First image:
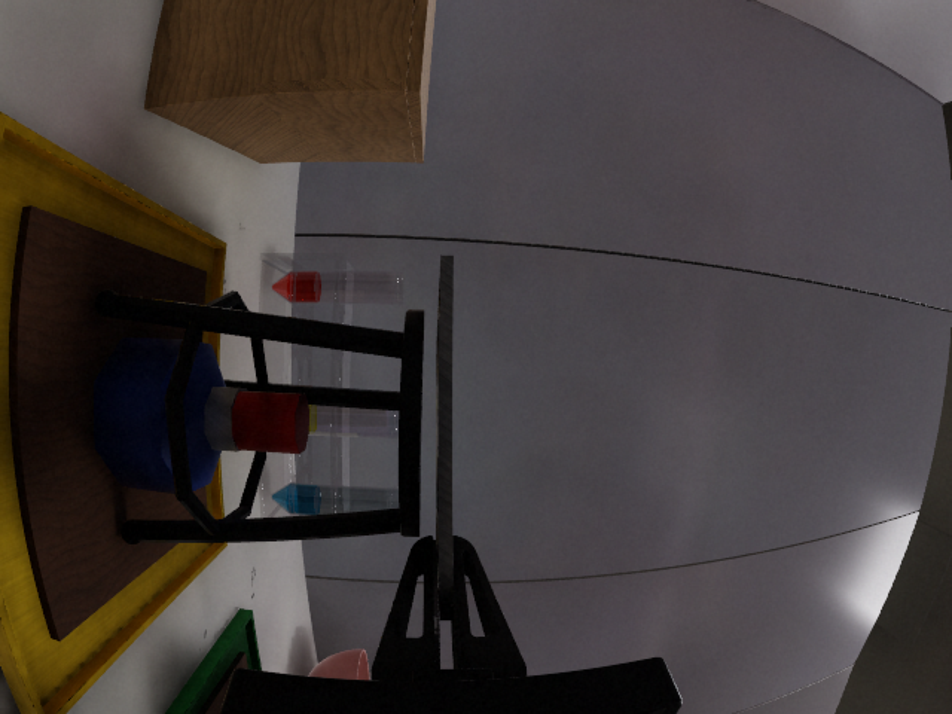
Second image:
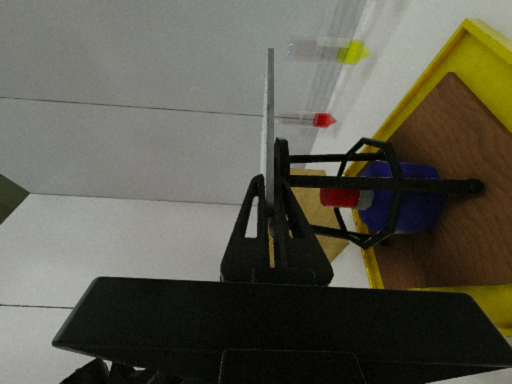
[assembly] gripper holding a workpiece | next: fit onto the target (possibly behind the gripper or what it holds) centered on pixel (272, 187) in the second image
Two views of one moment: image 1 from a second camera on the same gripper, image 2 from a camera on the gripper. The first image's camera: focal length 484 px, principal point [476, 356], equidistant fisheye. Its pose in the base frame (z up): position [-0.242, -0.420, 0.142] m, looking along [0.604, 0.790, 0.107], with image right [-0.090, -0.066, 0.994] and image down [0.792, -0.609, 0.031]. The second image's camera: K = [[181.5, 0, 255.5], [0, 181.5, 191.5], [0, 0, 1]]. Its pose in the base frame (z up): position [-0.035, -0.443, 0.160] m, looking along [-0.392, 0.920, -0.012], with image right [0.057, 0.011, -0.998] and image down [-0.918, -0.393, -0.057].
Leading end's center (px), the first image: [436, 441]
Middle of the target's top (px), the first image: [421, 423]
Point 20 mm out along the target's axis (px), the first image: [469, 424]
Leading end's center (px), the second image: [266, 163]
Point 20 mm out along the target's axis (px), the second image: [252, 186]
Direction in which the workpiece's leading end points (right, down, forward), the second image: [1.00, 0.03, 0.01]
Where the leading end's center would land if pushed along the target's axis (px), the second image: [274, 163]
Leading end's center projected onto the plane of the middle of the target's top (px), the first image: [421, 440]
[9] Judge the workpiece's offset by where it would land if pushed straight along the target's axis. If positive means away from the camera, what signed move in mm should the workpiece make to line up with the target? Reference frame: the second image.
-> -3 mm
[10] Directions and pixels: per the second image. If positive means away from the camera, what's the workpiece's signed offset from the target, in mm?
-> +3 mm
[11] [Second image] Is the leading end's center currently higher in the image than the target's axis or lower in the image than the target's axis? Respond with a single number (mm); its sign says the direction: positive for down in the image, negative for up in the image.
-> -23
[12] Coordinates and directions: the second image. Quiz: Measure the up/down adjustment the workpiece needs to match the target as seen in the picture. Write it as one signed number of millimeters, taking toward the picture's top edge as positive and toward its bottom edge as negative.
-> -23 mm
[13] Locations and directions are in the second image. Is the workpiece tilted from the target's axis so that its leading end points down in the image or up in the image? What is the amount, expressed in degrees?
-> Up, 1°
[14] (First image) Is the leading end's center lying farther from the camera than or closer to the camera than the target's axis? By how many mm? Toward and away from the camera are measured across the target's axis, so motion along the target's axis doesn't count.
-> Farther, 22 mm
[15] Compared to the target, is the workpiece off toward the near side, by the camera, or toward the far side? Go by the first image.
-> Toward the far side, 22 mm.
